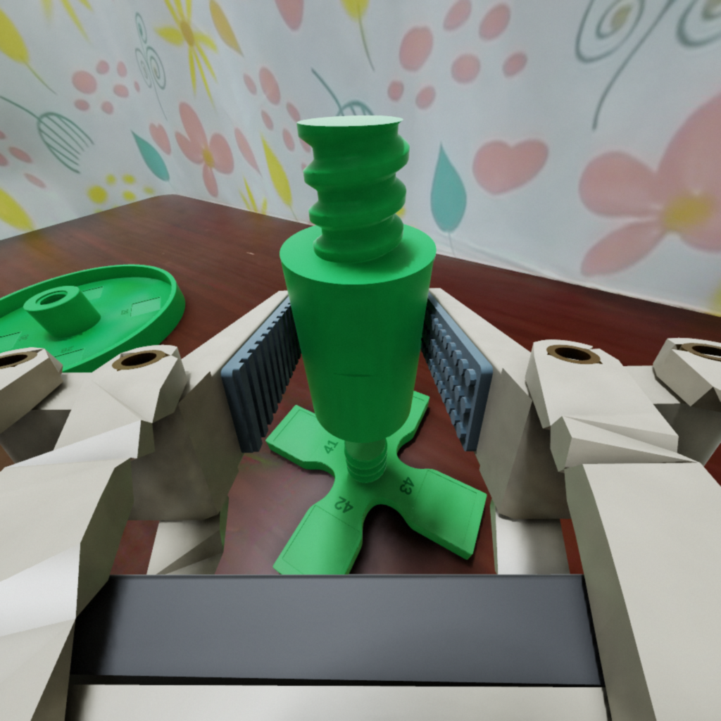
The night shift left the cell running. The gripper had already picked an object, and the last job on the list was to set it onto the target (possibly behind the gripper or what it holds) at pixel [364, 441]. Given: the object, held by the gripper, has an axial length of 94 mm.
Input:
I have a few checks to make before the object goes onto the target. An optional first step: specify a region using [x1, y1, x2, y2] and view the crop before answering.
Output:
[230, 210, 540, 520]
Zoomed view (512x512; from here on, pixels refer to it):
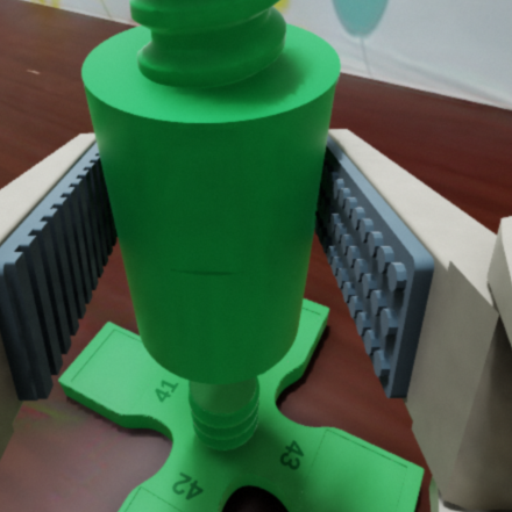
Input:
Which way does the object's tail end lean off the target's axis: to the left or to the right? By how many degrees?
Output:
Right, 1°
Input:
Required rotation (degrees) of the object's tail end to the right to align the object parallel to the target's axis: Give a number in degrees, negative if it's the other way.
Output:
-1
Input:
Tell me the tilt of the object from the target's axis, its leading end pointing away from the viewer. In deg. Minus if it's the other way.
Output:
-1
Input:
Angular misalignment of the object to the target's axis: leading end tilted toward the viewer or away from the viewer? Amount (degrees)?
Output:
Toward, 1°
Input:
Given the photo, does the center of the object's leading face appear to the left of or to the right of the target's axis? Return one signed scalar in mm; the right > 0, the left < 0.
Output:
0.2
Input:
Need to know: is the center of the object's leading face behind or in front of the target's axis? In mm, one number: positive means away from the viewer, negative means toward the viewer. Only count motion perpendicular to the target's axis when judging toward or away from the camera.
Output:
-1.9
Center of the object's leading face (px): [218, 312]
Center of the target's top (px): [222, 382]
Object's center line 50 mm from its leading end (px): [213, 147]
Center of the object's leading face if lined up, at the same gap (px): [217, 306]
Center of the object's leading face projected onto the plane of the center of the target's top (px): [222, 387]
